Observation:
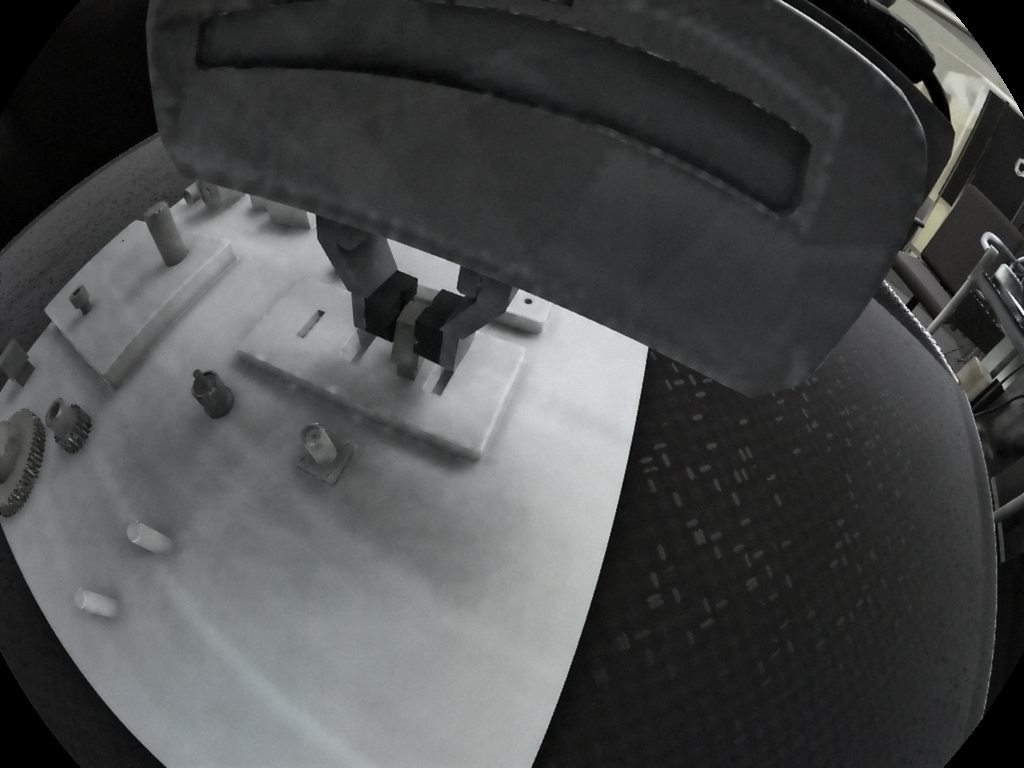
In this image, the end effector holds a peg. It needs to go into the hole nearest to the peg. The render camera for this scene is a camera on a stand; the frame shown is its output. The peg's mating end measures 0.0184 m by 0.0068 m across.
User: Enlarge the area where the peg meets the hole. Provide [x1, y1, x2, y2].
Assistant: [360, 280, 500, 420]
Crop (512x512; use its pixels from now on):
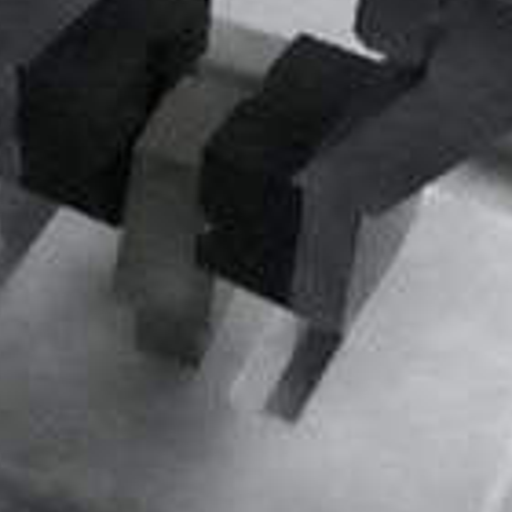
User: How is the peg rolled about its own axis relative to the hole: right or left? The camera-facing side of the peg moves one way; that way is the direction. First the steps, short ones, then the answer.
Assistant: Across its lower end, its midline runs from (170, 278) to (231, 299)
Matched to the hole, that would run from (172, 276) to (230, 302)
So it's rolled about 6° right
=> right
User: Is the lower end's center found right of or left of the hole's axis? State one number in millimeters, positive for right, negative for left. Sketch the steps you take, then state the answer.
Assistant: Lower end at (201, 289), hole at (302, 338)
Gap along the axis ≈ 1.9 mm
Pushed straight in, it lands at (202, 300)
Its miss has a component of 95.3 px left
Scale that way ≈ 9.73 px/mm
Offset = 95.3 / 9.73 = 9.8 mm
=> -9.8
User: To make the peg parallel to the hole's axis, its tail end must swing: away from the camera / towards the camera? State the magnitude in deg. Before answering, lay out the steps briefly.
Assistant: If it were straight, the peg would be seen about 40° from end-on
It's seen about 35° from end-on
Its tail end leans 40 - 35 = 5° towards the camera, so its lower end points away from the camera
=> away, 5 deg
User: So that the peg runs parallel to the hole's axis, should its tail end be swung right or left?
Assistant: left
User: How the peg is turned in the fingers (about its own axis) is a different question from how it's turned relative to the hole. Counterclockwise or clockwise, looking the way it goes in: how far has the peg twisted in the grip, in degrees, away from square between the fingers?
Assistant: counterclockwise, 7 degrees
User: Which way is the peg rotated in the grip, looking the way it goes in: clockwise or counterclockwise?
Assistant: counterclockwise
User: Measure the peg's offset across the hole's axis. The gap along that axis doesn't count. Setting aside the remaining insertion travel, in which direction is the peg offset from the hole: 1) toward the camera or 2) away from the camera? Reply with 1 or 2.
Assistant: 2
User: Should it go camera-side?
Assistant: Yes.
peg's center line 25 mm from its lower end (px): (205, 127)
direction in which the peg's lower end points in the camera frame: [-0.21, 0.52, 0.83]
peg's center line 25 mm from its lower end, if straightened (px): (177, 112)
